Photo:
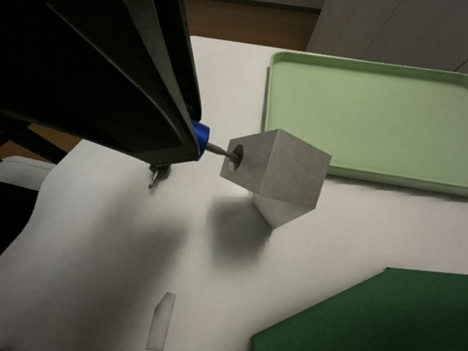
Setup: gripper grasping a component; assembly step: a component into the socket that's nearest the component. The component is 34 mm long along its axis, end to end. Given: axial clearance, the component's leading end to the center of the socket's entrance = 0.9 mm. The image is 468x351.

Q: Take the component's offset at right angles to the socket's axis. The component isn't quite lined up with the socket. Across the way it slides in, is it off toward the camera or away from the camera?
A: toward

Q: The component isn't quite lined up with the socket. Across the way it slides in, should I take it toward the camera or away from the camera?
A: away

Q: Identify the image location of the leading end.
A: [237, 158]

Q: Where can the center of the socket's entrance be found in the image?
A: [235, 158]

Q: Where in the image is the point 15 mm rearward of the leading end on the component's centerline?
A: [212, 148]

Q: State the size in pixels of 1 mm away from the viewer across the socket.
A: 0.7

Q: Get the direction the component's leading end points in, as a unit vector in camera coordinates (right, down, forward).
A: [0.86, 0.28, 0.43]

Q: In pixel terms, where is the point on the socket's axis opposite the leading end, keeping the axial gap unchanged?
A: [234, 157]

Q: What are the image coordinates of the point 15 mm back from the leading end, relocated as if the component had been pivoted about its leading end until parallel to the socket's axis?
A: [211, 149]

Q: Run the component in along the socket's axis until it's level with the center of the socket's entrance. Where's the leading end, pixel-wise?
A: [238, 158]
